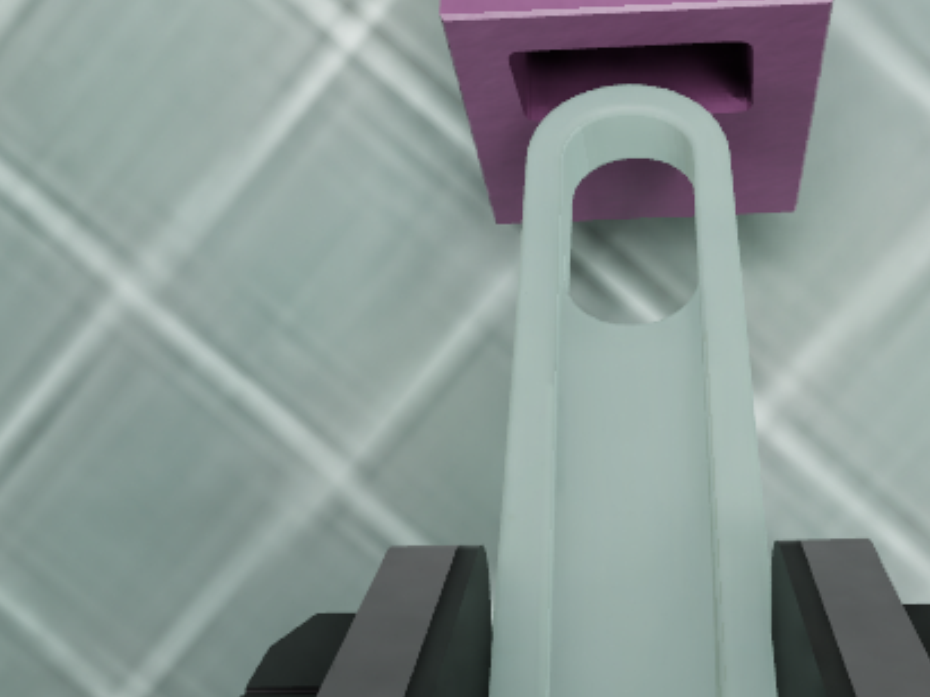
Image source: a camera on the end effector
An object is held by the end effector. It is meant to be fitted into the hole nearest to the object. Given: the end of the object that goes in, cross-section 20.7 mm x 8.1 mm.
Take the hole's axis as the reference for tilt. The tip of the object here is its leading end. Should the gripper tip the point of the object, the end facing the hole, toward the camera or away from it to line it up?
Toward the camera
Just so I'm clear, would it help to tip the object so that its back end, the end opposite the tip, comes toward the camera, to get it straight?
No
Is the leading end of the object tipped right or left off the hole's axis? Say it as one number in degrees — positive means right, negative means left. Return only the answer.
1
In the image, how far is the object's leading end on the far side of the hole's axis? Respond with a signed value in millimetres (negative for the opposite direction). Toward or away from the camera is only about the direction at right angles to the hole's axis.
3
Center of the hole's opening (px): [634, 83]
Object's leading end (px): [632, 106]
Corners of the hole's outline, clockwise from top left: [507, 51], [757, 40], [750, 111], [521, 122]
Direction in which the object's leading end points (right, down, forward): [0.01, -0.83, 0.56]
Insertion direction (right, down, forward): [-0.02, -0.92, 0.40]
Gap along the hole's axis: 1 mm
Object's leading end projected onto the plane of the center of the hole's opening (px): [632, 97]
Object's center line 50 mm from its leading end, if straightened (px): [648, 574]
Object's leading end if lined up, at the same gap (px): [634, 91]
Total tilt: 10°
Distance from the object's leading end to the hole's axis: 3 mm
